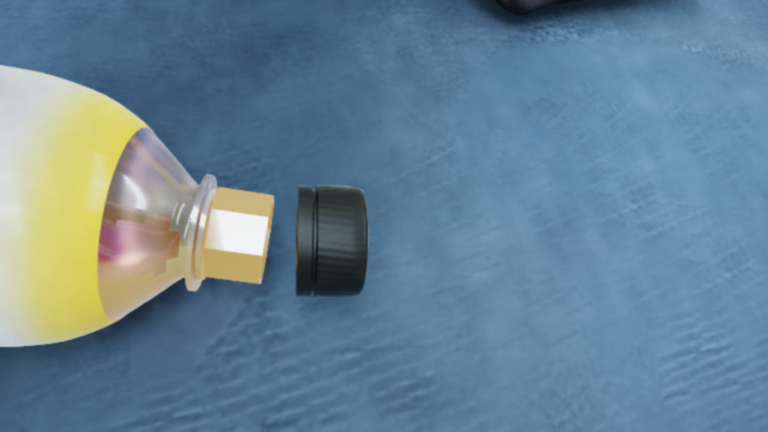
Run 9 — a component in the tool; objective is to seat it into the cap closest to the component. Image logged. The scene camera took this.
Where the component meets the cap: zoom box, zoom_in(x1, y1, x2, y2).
zoom_in(0, 10, 410, 420)
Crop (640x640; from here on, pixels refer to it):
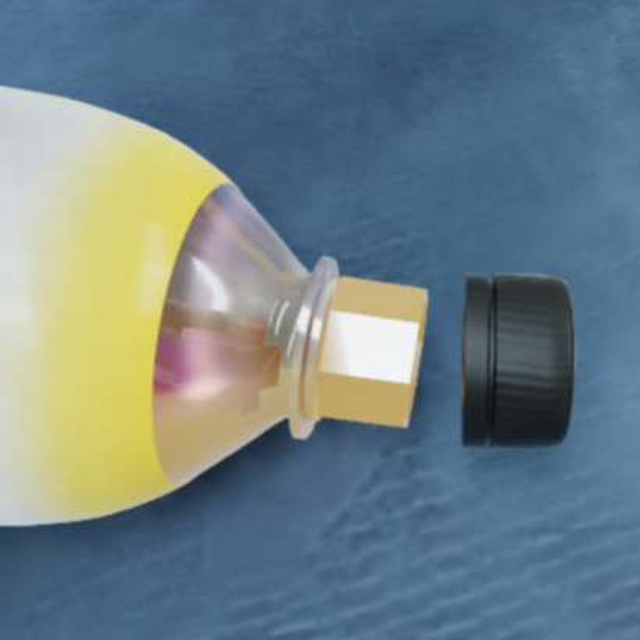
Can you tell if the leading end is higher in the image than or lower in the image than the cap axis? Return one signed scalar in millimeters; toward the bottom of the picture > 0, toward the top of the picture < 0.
0.0
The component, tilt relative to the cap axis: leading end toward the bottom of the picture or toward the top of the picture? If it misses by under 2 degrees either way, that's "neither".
Down
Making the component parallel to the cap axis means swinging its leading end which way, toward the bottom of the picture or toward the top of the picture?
Up
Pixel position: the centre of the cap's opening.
(463, 360)
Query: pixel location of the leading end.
(417, 359)
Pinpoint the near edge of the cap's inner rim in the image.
(463, 360)
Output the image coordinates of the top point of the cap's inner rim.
(464, 283)
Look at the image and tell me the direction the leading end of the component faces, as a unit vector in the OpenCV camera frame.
[0.98, 0.14, 0.16]
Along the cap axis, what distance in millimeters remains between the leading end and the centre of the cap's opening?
7.5 mm
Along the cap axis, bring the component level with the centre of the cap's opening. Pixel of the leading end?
(463, 360)
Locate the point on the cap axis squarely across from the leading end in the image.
(417, 360)
